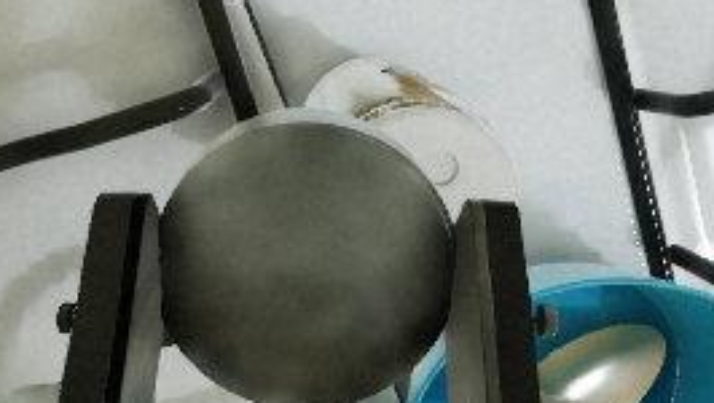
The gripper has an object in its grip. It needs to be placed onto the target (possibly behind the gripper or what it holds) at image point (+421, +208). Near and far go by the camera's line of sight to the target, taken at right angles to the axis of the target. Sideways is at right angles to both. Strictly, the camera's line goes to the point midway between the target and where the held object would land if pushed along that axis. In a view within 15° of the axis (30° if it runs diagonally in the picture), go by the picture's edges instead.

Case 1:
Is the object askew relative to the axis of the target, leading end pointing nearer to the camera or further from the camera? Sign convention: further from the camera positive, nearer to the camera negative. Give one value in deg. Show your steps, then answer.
If it were straight, the object would be seen about 20° from end-on
It's seen about 20° from end-on
Its rear end leans 20 - 20 = 0°
Answer: 0
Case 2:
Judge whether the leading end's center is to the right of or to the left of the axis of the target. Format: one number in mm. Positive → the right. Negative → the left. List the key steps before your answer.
Leading end at (303, 246), target at (421, 208)
Gap along the axis ≈ 25.4 mm
Pushed straight on, it lands at (300, 203)
Its miss has a component of 112.1 px to the left
Scale that way ≈ 5.15 px/mm
Offset = 112.1 / 5.15 = 21.8 mm
Answer: -21.8
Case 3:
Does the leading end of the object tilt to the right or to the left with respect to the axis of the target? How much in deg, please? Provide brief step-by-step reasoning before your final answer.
Leading end at (303, 246)
10 mm back along its center line: (304, 268)
If it were straight, that would be at (305, 269)
The difference has a component of 1.3 px to the left
At about 6.67 px/mm, that's 1.3 / 6.67 = 0.2 mm
Its rear end leans asin(0.2 / 10) = 1° that way, so its leading end points to the right
Answer: 1° right
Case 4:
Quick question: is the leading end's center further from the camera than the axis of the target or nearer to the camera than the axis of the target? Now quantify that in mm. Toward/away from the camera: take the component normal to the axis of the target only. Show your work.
Leading end at (303, 246), target at (421, 208)
Gap along the axis ≈ 25.4 mm
Pushed straight on, it lands at (300, 203)
Its miss has a component of 47.2 px nearer to the camera
Scale that way ≈ 4.89 px/mm
Offset = 47.2 / 4.89 = 9.7 mm
Answer: 9.7 mm nearer
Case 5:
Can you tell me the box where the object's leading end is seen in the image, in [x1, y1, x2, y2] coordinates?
[165, 107, 442, 369]
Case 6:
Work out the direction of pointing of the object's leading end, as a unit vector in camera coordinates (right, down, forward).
[0.01, -0.33, 0.94]
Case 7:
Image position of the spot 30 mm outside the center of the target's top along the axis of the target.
(456, 263)
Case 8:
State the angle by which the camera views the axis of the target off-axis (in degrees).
20
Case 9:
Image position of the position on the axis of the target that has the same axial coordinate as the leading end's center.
(449, 253)
